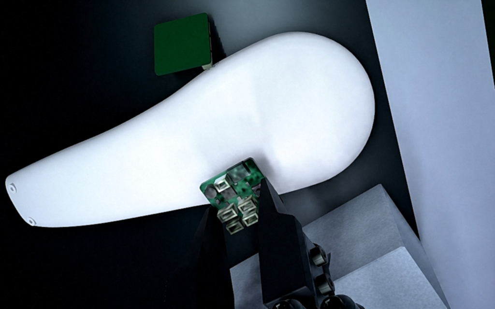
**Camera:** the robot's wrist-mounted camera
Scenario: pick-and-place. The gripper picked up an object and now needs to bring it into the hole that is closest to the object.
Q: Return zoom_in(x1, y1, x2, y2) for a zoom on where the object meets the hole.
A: zoom_in(180, 89, 400, 309)
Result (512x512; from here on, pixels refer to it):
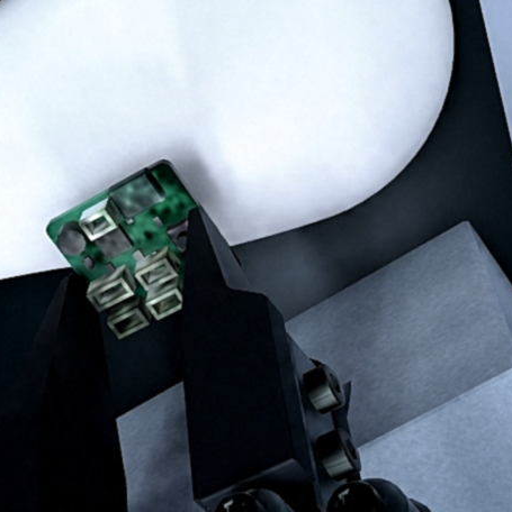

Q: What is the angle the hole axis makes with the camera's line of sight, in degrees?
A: 63 degrees

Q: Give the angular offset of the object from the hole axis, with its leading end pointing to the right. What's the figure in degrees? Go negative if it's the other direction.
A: -1

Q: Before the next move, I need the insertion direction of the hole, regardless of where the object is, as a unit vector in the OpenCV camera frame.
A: [0.58, 0.78, 0.22]

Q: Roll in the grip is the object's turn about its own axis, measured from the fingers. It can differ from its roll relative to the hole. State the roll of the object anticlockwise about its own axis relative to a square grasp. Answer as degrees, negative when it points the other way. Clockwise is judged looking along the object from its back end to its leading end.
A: -2

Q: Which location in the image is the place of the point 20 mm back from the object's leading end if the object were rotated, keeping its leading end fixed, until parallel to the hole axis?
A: [107, 212]

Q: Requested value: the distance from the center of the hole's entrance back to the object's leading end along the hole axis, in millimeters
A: 29 mm

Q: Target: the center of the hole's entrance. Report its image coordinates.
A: [280, 435]

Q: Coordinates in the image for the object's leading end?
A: [180, 306]

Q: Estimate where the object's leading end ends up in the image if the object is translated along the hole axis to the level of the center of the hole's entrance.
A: [279, 434]

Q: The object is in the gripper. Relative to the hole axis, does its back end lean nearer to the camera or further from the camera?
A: nearer

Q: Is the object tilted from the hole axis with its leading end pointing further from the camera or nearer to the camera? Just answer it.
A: further

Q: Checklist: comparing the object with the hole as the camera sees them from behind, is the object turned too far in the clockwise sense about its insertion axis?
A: Yes

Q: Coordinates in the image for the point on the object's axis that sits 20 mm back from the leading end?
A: [112, 212]

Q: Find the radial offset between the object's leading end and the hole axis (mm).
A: 0 mm
